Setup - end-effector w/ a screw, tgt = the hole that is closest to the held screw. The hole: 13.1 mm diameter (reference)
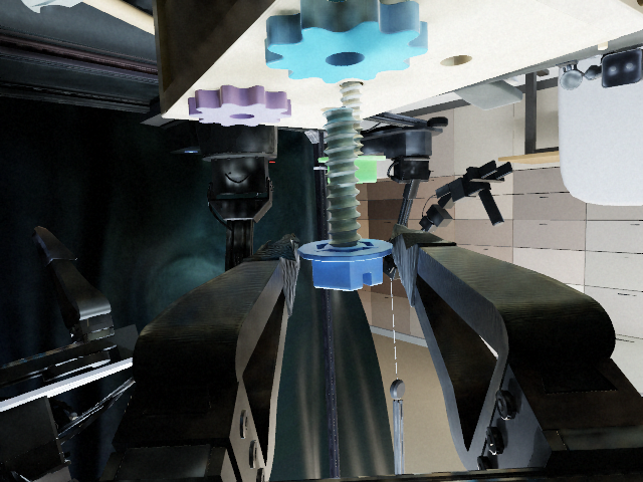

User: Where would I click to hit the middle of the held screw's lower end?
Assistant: (337, 109)
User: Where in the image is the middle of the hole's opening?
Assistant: (344, 59)
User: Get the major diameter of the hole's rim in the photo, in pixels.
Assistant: 40 px
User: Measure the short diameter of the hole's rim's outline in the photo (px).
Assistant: 14 px
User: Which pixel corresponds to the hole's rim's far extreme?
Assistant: (345, 66)
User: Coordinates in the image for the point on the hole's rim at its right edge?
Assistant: (364, 58)
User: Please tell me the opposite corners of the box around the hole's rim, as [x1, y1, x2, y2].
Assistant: [325, 52, 364, 66]
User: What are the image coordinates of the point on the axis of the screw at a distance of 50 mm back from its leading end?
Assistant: (343, 254)
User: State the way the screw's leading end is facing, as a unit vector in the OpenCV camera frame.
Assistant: [-0.05, -0.98, -0.17]
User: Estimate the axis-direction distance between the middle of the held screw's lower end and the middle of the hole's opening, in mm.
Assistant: 17 mm
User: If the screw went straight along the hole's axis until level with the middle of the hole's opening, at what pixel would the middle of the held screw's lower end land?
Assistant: (335, 58)
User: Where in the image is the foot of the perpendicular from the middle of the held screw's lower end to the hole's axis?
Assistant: (346, 110)
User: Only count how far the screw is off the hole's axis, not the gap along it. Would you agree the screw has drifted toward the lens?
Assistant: Yes
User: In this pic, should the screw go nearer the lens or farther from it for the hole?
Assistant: Farther
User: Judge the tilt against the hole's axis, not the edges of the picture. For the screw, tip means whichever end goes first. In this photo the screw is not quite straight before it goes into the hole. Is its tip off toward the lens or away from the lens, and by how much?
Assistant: Toward the lens, 4°
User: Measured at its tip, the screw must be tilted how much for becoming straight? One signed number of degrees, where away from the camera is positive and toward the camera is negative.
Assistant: +4°
